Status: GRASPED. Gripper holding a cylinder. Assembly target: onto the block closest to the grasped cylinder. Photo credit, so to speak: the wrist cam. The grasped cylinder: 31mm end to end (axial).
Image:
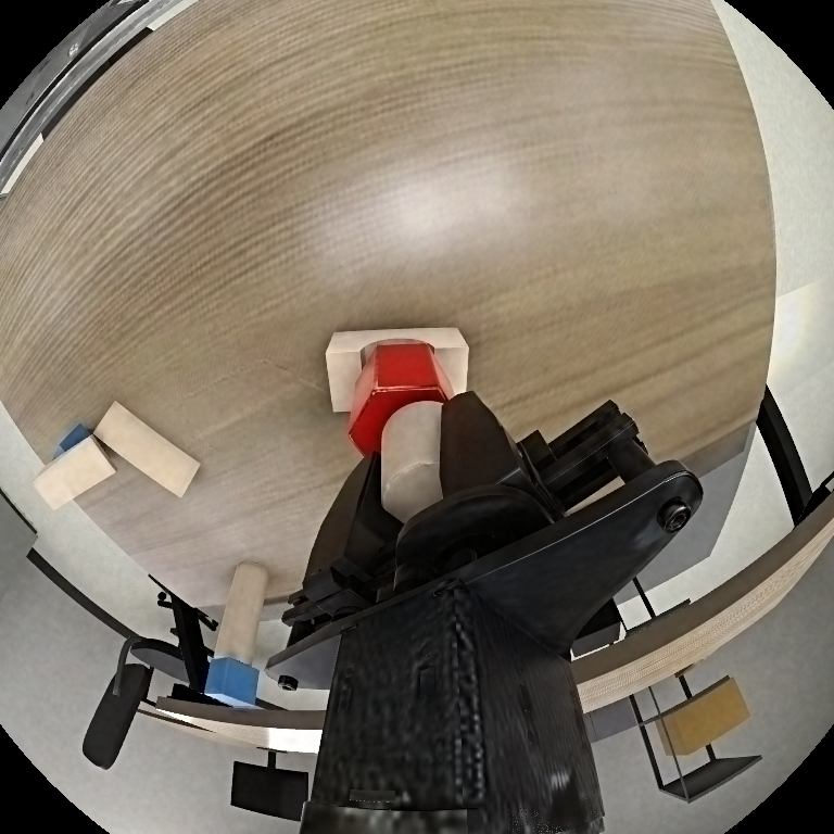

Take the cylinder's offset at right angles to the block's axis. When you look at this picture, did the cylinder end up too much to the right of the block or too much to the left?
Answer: right
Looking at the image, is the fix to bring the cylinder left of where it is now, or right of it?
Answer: The fix is to bring it left.
